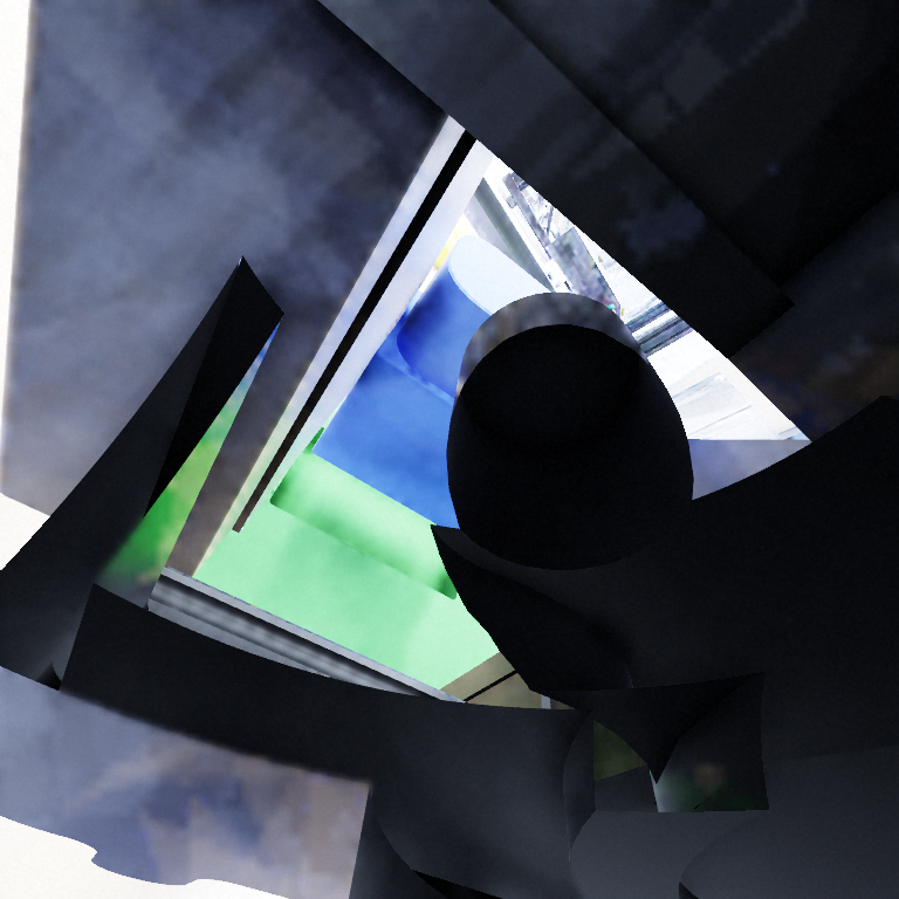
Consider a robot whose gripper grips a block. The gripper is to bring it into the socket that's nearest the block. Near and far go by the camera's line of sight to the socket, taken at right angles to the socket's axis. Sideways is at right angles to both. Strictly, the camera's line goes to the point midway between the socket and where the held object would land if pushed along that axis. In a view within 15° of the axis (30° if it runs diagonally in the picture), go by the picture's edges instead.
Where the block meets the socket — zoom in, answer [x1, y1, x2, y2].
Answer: [130, 310, 520, 700]
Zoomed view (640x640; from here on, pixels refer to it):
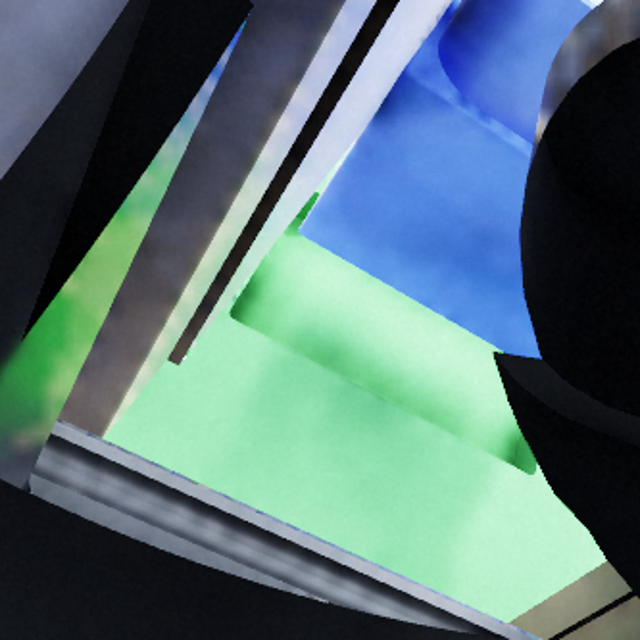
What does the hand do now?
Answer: Move the block 2 mm closer to the camera. Then push it straight in.
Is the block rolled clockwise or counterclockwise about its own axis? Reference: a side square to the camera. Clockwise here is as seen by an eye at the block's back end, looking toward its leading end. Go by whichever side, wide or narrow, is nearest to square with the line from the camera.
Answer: Counterclockwise
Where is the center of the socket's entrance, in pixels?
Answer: (419, 329)
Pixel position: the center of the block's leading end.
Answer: (489, 264)
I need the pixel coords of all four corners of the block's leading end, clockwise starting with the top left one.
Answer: (367, 118), (632, 287), (616, 417), (296, 233)
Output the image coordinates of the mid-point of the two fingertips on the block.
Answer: (591, 129)
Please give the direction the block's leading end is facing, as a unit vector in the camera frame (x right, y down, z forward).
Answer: [-0.55, 0.53, 0.65]
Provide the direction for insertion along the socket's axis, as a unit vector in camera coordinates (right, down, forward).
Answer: [-0.55, 0.51, 0.66]
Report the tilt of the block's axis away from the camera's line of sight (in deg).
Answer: 45
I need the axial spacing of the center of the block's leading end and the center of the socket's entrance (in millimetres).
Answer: 26
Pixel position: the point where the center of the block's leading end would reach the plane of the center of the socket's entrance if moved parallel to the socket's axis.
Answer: (424, 324)
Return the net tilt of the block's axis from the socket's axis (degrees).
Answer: 1
